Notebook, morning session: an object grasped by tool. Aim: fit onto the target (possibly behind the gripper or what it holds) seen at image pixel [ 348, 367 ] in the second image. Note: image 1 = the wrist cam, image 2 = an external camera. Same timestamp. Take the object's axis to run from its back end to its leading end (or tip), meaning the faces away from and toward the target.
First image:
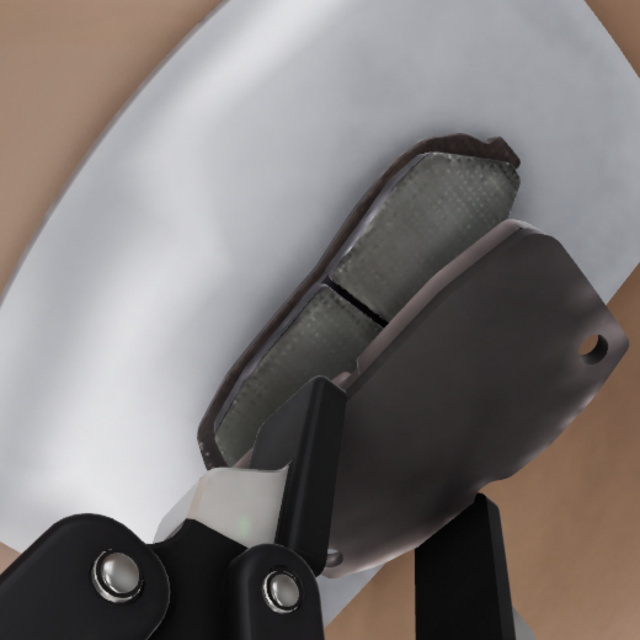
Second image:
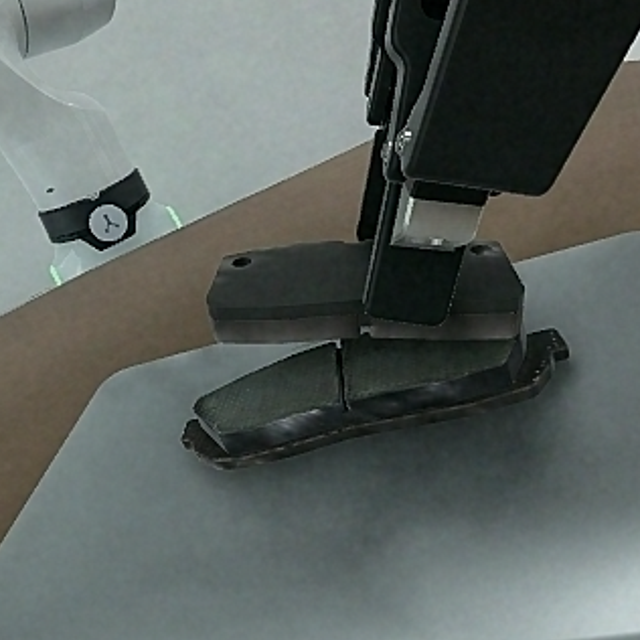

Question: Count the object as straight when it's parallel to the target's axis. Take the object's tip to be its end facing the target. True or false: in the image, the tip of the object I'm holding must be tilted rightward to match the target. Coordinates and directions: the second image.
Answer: True
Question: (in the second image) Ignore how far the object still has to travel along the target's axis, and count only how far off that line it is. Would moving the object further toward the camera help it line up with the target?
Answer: Yes
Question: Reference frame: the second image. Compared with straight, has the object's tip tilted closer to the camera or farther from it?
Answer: Farther from the camera.
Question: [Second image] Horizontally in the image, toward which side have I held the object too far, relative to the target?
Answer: The right.
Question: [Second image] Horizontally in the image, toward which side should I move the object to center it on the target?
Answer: The left.
